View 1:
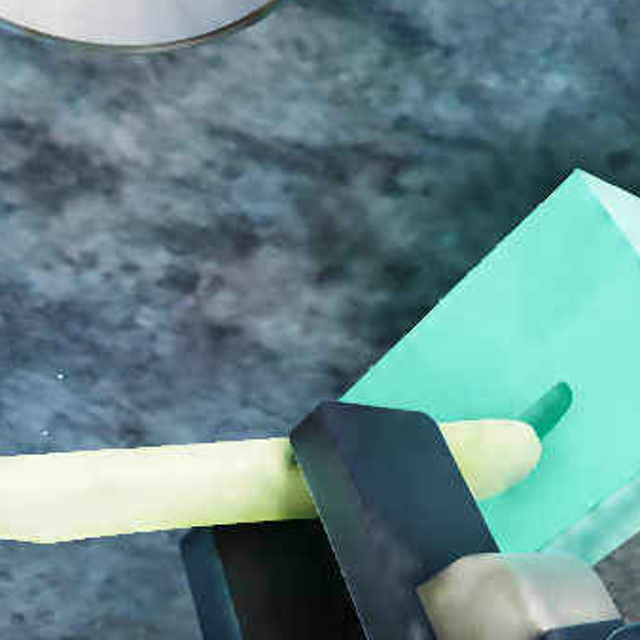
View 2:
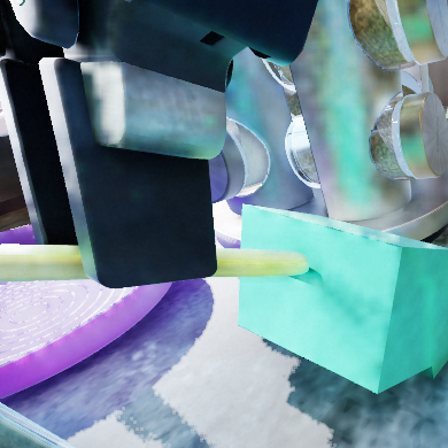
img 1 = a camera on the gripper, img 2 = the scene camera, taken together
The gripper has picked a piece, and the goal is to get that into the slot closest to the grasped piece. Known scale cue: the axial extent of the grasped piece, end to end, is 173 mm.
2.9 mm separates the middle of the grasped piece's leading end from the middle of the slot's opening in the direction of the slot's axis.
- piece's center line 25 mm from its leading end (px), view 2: (233,260)
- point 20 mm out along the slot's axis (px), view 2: (248,273)
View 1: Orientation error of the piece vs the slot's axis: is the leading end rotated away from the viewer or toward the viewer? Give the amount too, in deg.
3° toward
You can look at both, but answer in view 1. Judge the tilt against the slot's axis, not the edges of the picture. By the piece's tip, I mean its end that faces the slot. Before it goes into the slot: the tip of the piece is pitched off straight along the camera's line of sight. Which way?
Toward the lens
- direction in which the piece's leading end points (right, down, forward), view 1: [0.60, 0.08, 0.79]
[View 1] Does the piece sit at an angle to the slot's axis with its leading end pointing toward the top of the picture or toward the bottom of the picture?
up
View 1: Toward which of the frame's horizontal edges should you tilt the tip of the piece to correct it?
Toward the bottom edge
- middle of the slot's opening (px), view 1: (527,430)
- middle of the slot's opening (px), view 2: (299,272)
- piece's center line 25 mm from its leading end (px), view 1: (425,473)
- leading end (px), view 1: (521,464)
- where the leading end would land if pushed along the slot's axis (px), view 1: (530,464)
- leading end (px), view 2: (300,259)
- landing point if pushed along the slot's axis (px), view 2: (306,259)
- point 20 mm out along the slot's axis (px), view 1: (459,430)
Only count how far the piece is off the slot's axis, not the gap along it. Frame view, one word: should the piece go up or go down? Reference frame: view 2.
down
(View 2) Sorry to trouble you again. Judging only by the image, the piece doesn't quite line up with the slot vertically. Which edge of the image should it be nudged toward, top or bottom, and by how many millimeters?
Bottom, 4.4 mm
